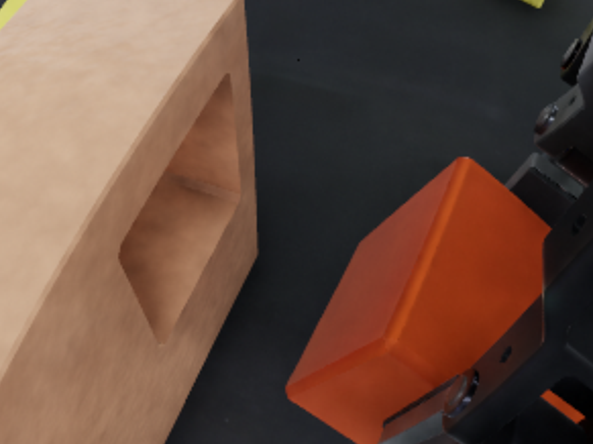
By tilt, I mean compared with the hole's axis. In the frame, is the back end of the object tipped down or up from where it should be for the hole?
down
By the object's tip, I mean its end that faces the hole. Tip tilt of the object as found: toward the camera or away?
As found, the tip is tilted 15° toward the camera.
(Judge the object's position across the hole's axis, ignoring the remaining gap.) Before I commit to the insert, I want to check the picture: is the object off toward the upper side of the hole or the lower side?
It's off toward the upper side in the picture.
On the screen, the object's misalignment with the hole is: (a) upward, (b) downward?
(a) upward
